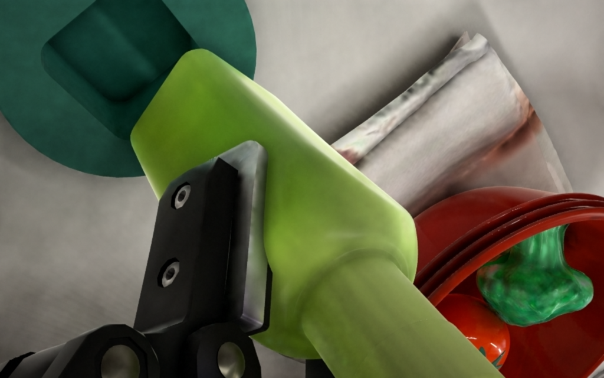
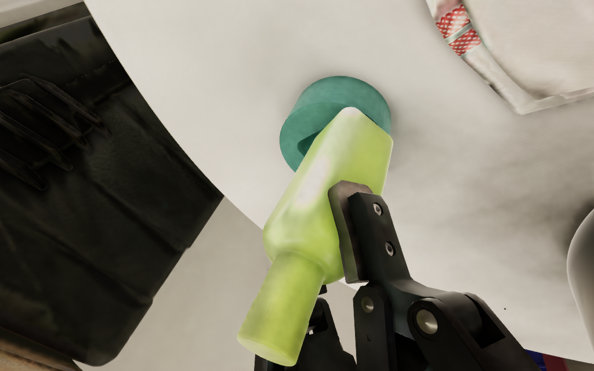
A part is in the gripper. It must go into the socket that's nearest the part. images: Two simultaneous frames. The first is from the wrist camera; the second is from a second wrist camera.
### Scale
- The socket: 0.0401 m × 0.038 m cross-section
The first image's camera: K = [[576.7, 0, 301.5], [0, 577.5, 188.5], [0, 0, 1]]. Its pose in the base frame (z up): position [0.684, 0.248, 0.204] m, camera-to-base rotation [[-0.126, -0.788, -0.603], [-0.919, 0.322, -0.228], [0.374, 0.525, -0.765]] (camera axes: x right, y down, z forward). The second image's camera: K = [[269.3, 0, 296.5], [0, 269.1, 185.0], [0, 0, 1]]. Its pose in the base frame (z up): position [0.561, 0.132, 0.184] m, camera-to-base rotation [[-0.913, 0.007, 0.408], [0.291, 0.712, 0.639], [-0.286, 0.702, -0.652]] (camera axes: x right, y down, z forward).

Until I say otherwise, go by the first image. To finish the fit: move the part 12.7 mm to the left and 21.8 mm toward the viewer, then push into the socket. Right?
No. Tilt the part's back end 3° to the left and 2° away from the viewer, pivoting on its leading end. Twist it 16° clockwise, as seen from its back end. Then make that move, and guide it straight in.
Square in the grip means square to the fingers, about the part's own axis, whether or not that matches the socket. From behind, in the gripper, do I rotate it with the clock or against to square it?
with
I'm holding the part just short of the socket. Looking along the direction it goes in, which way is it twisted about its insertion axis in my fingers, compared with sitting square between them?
Counterclockwise
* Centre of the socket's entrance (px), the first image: (132, 65)
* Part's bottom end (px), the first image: (209, 124)
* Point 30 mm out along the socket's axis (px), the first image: (149, 108)
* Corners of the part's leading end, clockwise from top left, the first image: (191, 38), (290, 105), (224, 197), (120, 144)
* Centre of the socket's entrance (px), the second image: (330, 152)
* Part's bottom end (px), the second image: (351, 142)
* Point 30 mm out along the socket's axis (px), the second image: (321, 182)
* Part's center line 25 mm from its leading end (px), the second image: (342, 167)
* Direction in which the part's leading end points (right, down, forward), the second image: [0.35, -0.66, 0.66]
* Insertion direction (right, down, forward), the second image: [0.29, -0.70, 0.65]
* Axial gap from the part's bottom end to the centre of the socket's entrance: 12.1 mm
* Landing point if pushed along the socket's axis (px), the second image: (354, 130)
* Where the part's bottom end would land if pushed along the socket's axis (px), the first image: (200, 107)
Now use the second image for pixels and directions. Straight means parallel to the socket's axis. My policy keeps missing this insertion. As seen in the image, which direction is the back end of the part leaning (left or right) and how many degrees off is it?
Left, 4 degrees
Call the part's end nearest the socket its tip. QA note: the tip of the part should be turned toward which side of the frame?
Left
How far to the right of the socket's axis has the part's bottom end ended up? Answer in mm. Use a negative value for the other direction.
+11.3
